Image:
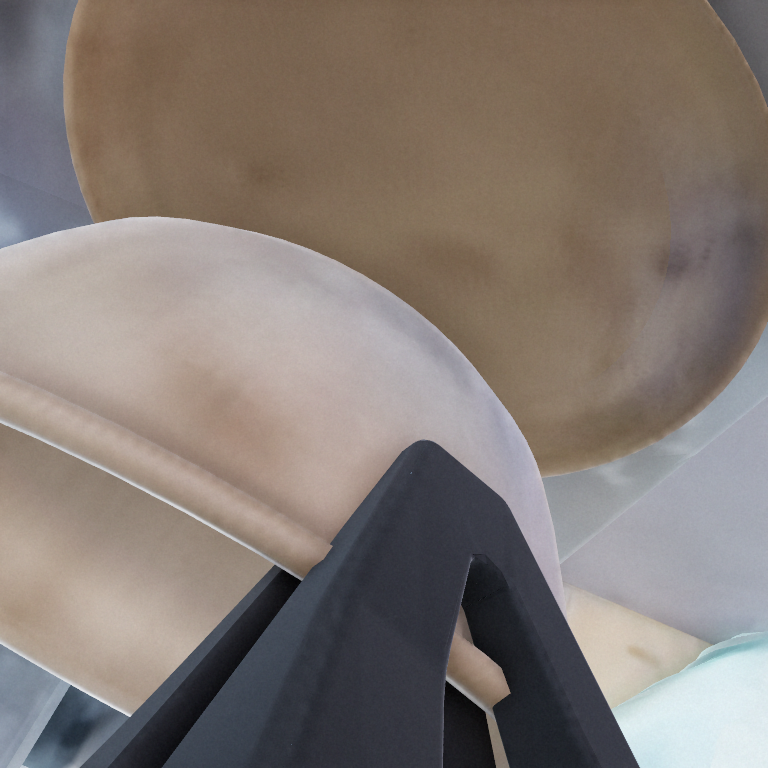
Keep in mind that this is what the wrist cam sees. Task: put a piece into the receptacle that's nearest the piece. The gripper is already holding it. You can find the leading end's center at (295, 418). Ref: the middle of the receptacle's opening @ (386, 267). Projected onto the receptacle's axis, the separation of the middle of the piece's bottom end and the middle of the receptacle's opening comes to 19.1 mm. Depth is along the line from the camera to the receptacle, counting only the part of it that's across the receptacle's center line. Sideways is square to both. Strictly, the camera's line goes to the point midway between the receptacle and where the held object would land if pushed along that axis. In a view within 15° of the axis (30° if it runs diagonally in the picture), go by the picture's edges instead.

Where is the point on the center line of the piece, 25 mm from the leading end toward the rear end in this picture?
(238, 512)
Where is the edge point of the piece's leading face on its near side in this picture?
(369, 272)
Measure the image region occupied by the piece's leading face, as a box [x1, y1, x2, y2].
[91, 219, 523, 549]
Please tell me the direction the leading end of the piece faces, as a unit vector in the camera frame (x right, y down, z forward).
[0.37, -0.71, 0.61]
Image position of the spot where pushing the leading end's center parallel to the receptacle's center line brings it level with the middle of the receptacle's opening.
(327, 358)
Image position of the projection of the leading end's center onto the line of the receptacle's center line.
(352, 333)
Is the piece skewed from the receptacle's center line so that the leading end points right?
Yes
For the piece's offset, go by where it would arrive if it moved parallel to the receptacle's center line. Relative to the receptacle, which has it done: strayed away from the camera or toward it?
away
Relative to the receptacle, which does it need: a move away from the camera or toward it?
toward
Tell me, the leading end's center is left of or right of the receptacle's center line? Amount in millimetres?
2.2 mm left
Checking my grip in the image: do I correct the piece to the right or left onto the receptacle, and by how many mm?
Right, 2.2 mm
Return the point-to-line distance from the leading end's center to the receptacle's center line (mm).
34.6
